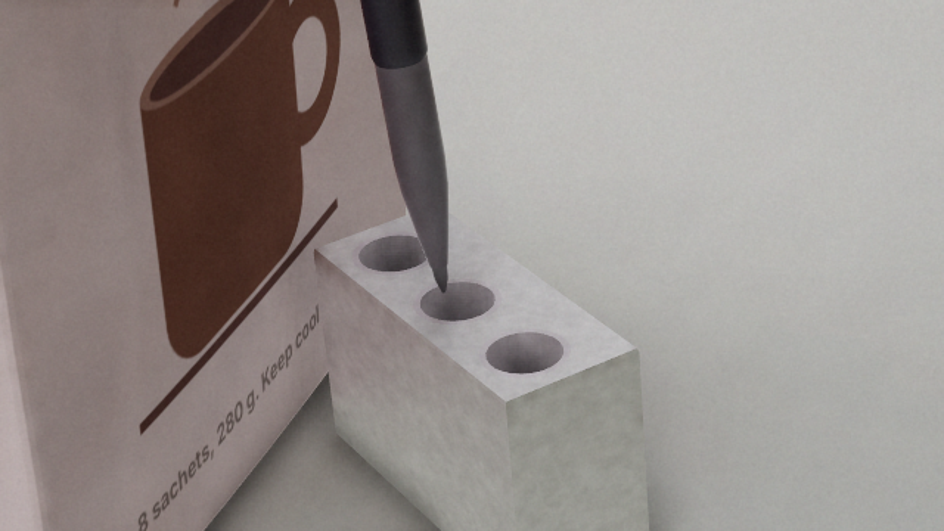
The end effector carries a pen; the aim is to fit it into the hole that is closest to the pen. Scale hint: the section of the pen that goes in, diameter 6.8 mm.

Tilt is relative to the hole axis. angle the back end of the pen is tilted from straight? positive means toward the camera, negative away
-2°
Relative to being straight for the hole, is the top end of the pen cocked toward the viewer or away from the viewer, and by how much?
Away from the viewer, 2°
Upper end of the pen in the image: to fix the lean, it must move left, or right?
right
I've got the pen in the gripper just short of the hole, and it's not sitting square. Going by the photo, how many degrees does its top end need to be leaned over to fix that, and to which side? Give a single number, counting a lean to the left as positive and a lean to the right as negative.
-4°
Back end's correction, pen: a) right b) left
a
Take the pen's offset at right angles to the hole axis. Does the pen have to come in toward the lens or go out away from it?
in
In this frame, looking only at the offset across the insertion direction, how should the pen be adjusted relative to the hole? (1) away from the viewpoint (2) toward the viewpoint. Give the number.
2
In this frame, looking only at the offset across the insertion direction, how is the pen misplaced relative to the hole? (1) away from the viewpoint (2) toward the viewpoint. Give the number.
1
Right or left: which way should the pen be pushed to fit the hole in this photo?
It should be pushed to the right.
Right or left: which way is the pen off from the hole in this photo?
It's off to the left.
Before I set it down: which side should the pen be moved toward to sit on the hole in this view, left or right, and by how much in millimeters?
Right, 2.0 millimeters
